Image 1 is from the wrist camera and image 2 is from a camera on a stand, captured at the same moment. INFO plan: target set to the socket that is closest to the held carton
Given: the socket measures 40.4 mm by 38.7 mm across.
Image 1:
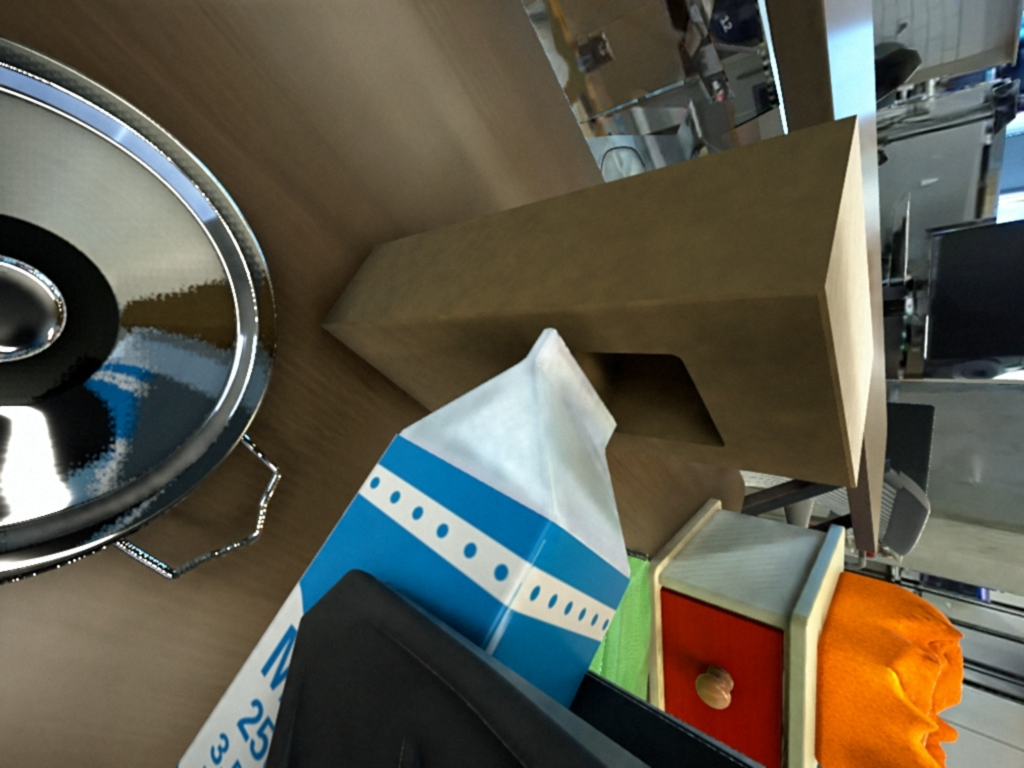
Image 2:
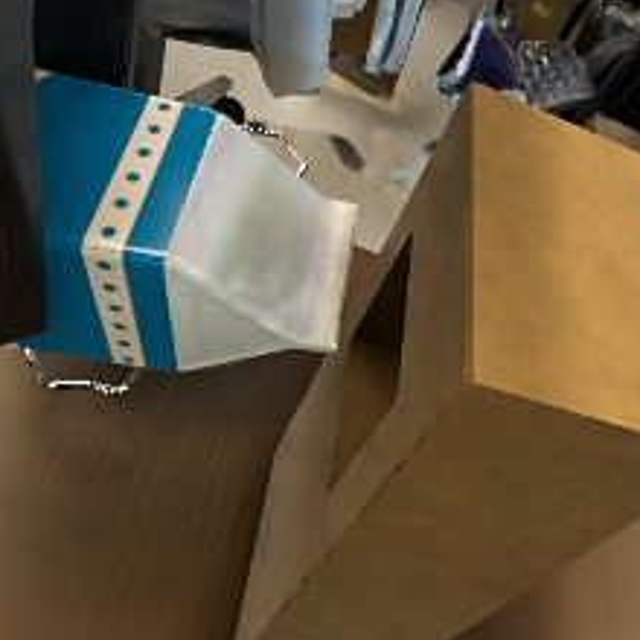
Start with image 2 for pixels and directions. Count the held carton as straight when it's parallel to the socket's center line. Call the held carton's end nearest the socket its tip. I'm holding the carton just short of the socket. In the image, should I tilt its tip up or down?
Down
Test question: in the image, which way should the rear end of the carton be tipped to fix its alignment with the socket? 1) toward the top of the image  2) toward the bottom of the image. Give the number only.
1
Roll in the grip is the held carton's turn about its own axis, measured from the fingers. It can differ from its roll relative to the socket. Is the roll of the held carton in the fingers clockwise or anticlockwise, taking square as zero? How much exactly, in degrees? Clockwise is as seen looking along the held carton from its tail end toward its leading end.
7° clockwise
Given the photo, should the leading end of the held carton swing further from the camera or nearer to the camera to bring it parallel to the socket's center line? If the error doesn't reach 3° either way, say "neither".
further
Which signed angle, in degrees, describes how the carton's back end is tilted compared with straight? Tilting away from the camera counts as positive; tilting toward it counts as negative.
+6°
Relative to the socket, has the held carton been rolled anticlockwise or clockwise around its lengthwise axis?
clockwise
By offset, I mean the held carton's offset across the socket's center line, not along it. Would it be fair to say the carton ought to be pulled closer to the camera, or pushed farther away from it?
pulled
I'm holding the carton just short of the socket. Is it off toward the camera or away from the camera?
It's off away from the camera.
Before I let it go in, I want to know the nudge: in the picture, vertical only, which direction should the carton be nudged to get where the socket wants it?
Down
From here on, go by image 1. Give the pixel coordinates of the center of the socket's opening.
(625,399)
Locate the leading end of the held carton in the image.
(587,379)
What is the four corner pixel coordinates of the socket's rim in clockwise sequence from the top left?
(524,351), (677,351), (728,448), (593,429)
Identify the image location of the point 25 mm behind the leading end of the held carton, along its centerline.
(528,483)
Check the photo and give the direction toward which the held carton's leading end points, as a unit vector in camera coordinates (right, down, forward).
[0.50, -0.83, 0.25]
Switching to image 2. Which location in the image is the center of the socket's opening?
(369,363)
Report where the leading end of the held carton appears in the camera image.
(349,274)
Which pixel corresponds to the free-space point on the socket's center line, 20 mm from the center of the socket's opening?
(267,333)
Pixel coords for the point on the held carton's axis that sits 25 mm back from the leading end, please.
(226,251)
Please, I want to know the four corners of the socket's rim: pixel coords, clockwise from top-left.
(413,225), (398,397), (325,500), (350,340)
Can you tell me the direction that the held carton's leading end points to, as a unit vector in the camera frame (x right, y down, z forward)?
[0.97, 0.18, 0.18]
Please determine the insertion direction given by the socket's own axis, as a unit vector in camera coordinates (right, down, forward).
[0.91, 0.29, 0.28]
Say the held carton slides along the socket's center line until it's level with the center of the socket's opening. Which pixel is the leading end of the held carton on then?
(381,285)
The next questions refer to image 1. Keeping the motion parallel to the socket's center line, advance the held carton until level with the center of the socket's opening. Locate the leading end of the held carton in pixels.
(597,352)
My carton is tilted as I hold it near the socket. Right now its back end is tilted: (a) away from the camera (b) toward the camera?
a
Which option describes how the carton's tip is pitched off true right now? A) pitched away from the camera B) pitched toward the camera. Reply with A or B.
B
